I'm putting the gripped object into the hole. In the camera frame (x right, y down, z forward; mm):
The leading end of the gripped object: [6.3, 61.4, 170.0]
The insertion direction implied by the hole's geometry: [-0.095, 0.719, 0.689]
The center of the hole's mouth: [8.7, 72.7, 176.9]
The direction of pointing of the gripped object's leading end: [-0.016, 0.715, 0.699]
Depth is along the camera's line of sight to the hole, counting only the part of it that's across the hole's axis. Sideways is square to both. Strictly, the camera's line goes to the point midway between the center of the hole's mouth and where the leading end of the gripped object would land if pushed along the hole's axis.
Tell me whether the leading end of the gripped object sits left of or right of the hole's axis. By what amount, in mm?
left, 4.3 mm

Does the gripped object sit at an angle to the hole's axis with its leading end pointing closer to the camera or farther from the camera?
farther

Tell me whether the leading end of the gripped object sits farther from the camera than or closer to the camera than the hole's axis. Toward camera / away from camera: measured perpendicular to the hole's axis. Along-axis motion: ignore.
farther

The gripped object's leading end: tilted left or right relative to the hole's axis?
right
